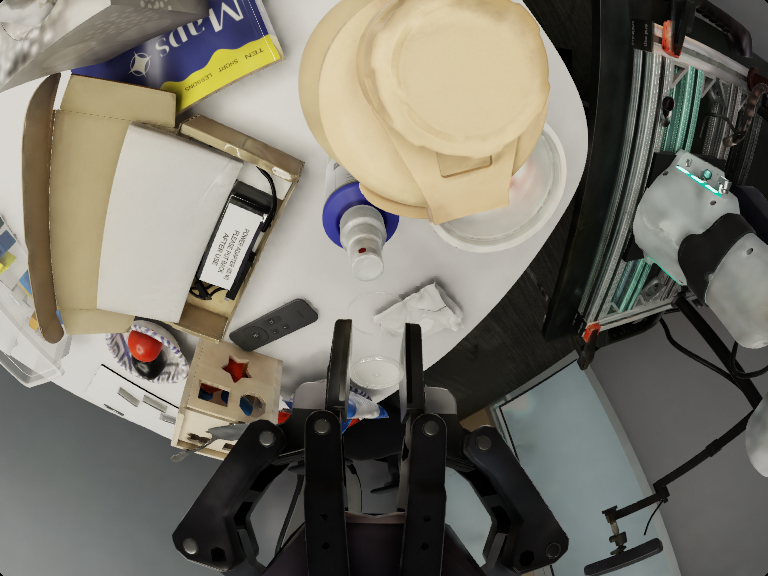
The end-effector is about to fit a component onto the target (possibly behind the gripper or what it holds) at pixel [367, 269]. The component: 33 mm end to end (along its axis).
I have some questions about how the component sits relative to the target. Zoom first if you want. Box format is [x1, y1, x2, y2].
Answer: [290, 190, 510, 410]
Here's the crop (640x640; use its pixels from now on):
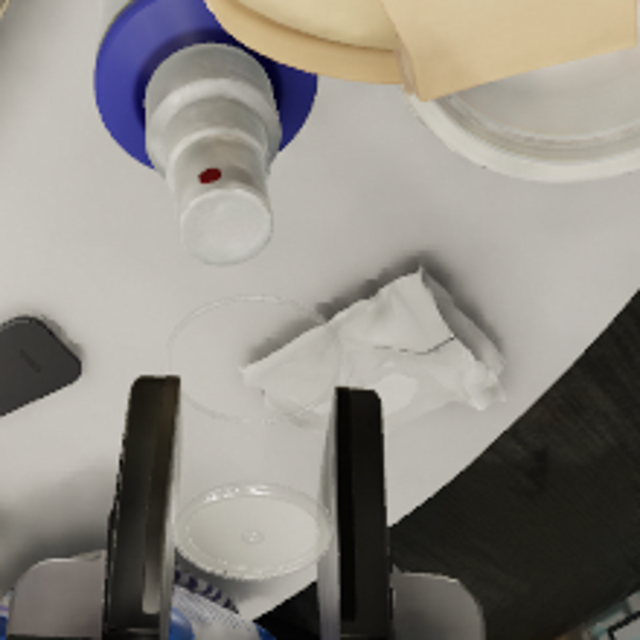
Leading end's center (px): (254, 361)
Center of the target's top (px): (225, 230)
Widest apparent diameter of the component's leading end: 179 px
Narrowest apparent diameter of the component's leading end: 128 px
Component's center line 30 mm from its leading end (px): (252, 519)
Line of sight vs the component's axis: 44.2°
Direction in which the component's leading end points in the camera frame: [-0.01, -0.64, 0.77]
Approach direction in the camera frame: [-0.12, -0.65, 0.75]
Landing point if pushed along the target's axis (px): (234, 231)
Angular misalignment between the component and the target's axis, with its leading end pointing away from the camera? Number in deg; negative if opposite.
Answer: 1.7
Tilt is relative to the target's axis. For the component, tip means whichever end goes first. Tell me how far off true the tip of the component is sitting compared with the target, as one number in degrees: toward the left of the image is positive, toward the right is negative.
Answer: -6.2°
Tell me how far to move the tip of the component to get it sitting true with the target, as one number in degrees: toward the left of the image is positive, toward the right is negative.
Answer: 6.2°
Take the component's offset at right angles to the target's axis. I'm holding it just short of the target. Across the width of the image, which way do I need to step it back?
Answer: To the left.
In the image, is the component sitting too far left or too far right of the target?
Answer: Right
